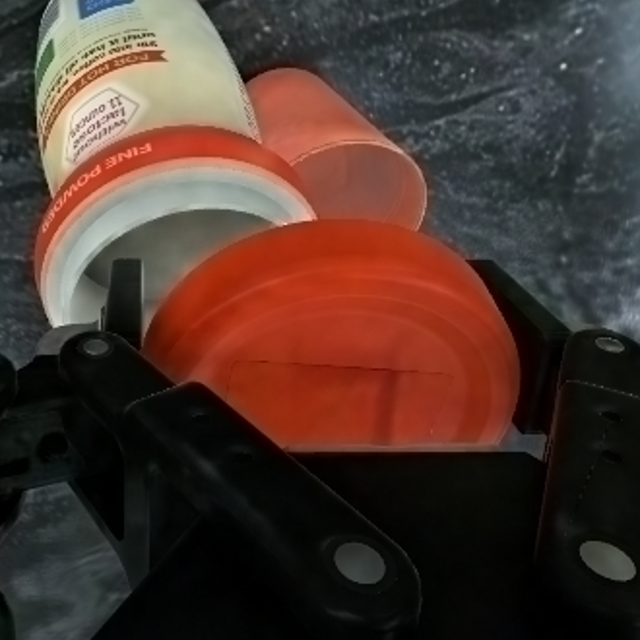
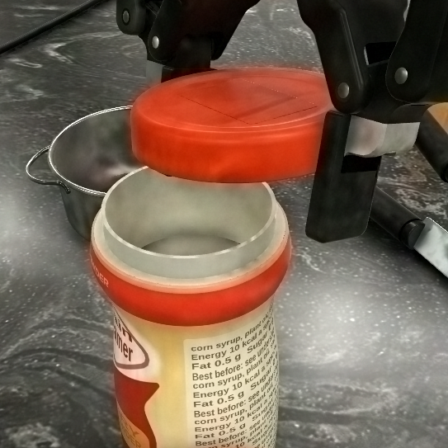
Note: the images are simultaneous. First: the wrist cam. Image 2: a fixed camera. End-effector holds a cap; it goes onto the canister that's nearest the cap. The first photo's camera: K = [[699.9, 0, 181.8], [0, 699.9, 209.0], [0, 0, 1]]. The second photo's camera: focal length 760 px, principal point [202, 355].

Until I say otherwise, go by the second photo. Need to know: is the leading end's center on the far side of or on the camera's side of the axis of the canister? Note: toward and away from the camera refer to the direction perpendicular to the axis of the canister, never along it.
camera's side
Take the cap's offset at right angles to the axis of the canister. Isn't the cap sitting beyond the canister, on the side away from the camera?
No
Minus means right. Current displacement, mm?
-19.9 mm
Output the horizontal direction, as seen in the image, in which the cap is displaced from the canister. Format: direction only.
right
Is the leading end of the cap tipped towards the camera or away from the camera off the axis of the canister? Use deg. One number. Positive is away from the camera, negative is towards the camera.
-10
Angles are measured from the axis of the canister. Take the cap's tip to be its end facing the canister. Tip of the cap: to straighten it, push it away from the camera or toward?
Away
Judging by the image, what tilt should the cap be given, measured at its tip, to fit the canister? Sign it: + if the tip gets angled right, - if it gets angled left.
-2°
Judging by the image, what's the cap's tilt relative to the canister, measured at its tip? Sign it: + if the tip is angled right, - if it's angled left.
2°
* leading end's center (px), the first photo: [317, 368]
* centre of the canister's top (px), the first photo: [193, 309]
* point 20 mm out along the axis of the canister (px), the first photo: [210, 371]
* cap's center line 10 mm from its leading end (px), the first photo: [326, 405]
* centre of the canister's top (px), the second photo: [188, 203]
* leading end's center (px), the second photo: [245, 139]
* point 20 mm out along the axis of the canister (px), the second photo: [186, 154]
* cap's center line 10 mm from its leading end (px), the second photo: [245, 109]
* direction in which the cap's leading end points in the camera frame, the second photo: [0.05, 0.82, 0.57]
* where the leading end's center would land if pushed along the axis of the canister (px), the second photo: [243, 217]
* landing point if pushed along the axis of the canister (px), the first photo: [275, 272]
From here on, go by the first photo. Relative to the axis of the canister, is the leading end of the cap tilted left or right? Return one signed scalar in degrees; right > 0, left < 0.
7
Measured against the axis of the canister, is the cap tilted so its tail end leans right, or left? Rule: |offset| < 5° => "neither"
left
